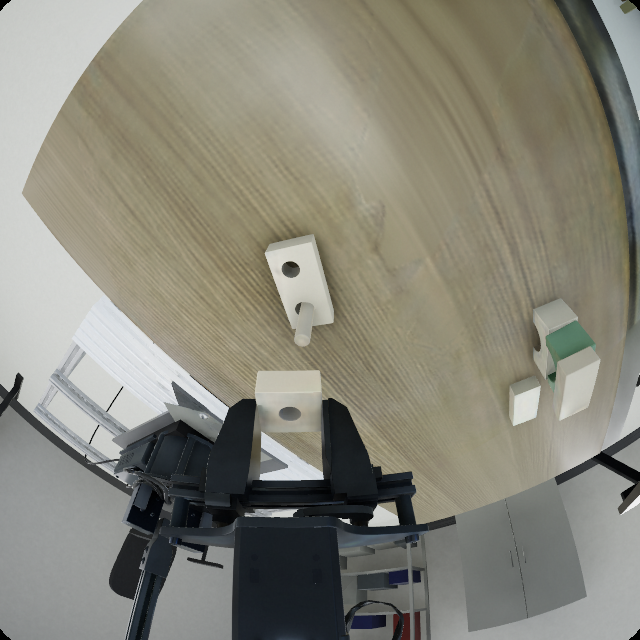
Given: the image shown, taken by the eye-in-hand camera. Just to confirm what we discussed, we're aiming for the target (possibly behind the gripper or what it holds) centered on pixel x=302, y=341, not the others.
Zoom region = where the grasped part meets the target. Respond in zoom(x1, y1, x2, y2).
zoom(250, 320, 370, 440)
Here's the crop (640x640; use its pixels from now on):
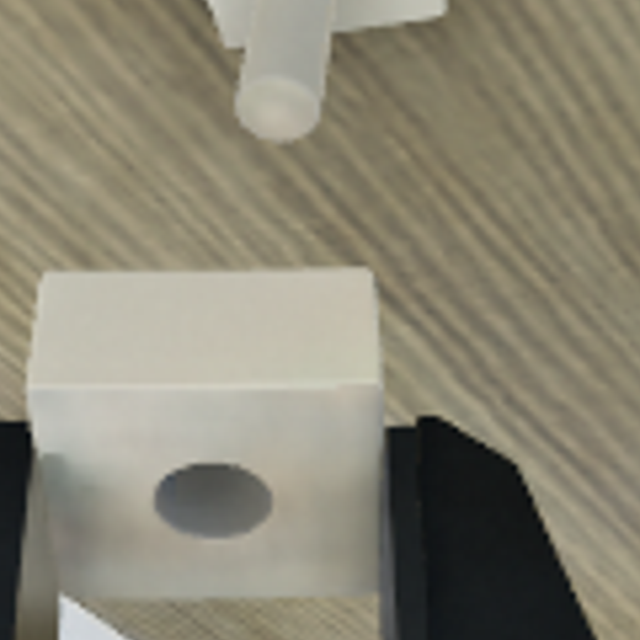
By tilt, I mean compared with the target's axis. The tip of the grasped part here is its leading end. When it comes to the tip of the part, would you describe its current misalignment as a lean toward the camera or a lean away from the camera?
Away
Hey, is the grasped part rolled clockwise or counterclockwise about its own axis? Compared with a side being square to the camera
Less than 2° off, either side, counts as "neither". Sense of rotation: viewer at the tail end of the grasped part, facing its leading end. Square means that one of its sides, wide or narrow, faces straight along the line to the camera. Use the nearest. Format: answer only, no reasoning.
Counterclockwise
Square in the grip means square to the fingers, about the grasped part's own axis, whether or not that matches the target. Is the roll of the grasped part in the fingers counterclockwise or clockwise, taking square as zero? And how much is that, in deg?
0°
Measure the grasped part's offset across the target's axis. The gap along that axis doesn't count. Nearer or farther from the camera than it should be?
farther
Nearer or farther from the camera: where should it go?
nearer
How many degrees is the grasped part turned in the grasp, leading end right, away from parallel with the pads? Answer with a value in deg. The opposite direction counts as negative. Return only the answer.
0
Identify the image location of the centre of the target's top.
[277, 112]
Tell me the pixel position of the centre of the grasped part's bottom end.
[213, 381]
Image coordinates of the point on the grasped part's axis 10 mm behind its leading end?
[212, 460]
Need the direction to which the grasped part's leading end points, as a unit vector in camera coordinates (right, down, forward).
[-0.06, -0.53, 0.85]
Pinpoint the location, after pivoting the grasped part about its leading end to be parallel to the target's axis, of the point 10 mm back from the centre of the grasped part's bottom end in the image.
[199, 464]
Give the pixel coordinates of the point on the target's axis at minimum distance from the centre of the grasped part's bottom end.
[240, 344]
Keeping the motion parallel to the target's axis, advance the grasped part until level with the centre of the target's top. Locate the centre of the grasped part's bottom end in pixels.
[253, 150]
